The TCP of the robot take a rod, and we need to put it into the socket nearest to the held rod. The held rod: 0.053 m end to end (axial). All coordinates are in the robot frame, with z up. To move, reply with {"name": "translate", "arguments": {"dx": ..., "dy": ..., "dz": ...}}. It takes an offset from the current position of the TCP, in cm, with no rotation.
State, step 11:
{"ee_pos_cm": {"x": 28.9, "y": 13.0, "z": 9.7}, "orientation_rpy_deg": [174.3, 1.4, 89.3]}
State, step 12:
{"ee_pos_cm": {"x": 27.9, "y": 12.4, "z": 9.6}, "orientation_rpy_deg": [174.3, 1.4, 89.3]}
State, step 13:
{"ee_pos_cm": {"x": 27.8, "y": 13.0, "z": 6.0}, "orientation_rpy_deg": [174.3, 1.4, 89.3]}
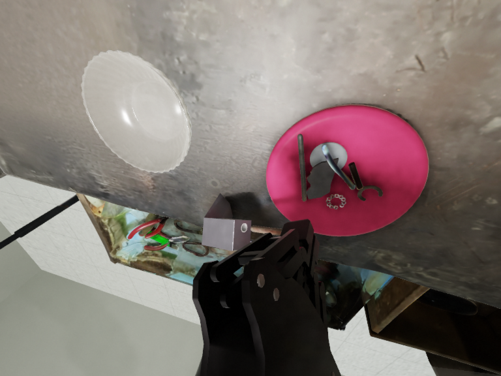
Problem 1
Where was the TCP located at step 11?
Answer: {"x": 28.9, "y": 13.0, "z": 9.7}
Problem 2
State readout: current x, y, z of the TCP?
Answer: {"x": 27.8, "y": 13.0, "z": 6.0}
